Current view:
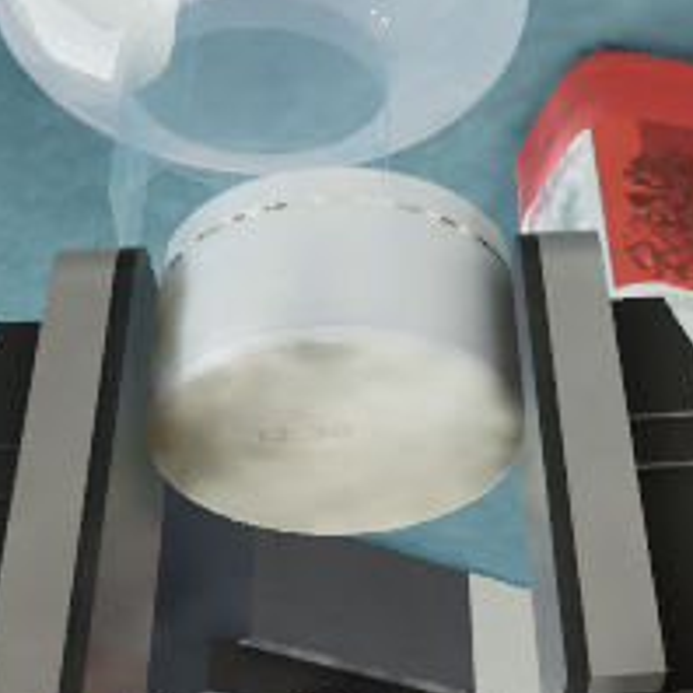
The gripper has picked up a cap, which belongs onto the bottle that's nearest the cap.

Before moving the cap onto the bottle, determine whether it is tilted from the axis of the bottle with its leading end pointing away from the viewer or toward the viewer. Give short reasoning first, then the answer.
If it were straight, the cap would be seen about 57° from end-on
It's seen about 54° from end-on
Its tail end leans 57 - 54 = 3° toward the viewer, so its leading end points away from the viewer
Answer: Away
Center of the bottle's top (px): [253, 224]
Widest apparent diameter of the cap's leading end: 350 px
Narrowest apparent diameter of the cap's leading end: 208 px
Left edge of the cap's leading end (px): [162, 273]
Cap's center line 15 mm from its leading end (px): [337, 423]
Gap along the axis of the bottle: 4.2 mm
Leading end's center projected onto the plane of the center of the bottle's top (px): [339, 238]
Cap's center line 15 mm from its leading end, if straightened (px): [338, 427]
